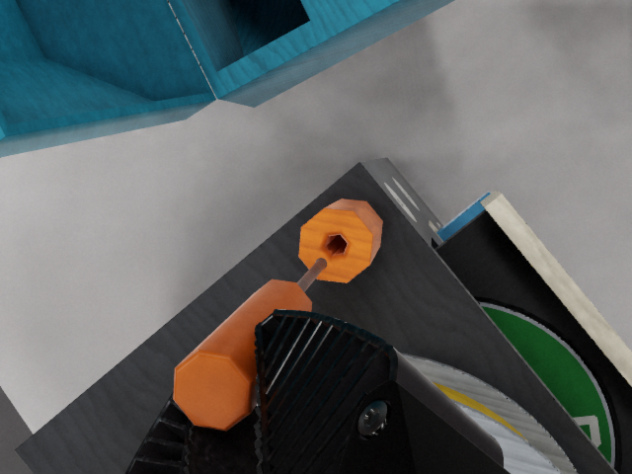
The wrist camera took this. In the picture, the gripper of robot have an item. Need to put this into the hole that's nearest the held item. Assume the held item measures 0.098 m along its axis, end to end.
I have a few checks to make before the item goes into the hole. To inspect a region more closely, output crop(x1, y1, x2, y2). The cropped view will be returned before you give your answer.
crop(270, 210, 370, 310)
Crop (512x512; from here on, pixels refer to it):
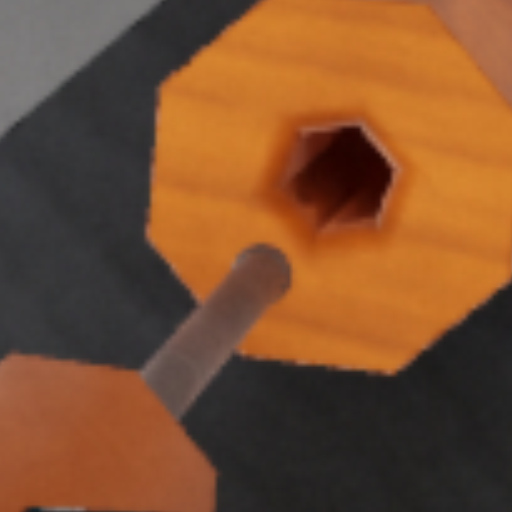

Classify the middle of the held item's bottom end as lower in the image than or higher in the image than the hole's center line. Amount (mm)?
lower, 4.1 mm
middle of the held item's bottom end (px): [267, 267]
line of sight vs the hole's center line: 10 degrees
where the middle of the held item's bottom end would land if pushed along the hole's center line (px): [284, 250]

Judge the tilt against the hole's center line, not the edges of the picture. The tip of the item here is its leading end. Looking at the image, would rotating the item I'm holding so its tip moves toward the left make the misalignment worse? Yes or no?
No

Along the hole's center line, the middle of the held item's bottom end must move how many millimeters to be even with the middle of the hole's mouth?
Hard to tell when looking along the axis: about 2 to 26 mm. A side view would settle it.

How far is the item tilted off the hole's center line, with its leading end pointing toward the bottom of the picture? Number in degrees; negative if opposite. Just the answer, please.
-5

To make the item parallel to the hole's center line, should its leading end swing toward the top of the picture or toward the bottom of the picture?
down
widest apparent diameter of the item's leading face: 61 px
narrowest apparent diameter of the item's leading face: 58 px
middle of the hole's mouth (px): [334, 181]
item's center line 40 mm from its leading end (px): [107, 457]
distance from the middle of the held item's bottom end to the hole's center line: 5.1 mm
